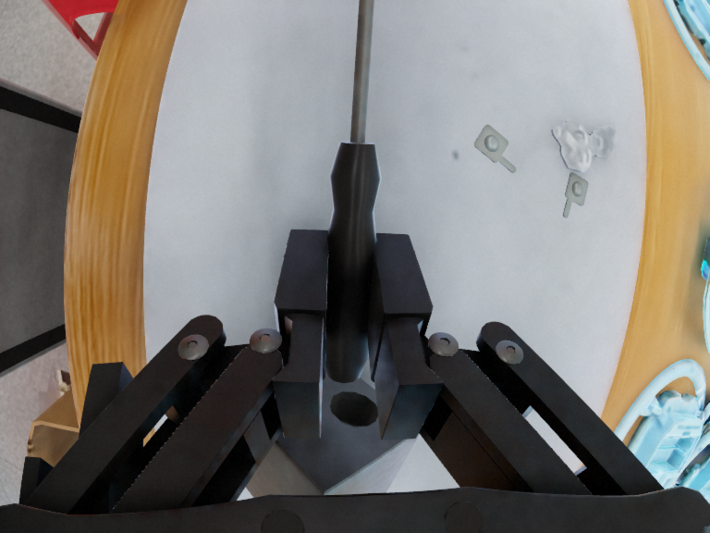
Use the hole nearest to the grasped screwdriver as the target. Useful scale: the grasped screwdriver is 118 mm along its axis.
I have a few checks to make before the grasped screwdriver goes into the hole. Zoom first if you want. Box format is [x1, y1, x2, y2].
[250, 190, 530, 470]
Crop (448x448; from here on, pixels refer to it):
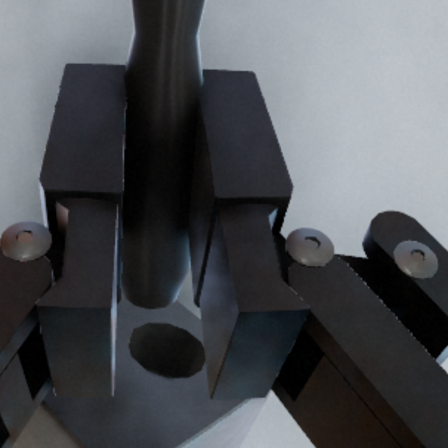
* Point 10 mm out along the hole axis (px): (184, 301)

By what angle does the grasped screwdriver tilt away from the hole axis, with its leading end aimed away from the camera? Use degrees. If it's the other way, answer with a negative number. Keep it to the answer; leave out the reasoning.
7

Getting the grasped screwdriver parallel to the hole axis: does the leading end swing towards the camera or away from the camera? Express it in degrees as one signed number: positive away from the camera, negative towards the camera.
-7
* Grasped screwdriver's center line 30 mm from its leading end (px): (162, 99)
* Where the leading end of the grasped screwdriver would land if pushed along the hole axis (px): (133, 349)
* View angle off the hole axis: 49°

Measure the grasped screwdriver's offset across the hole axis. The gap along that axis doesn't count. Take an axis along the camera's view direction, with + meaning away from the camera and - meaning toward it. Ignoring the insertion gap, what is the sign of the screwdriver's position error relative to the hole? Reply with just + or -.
-

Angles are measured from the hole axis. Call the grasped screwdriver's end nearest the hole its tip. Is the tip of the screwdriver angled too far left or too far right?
Too far right
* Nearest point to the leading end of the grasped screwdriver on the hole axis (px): (186, 296)
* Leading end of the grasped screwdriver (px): (150, 295)
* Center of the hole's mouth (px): (167, 349)
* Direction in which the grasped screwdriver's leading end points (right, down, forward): [-0.06, 0.91, 0.42]
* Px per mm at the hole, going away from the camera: 4.1
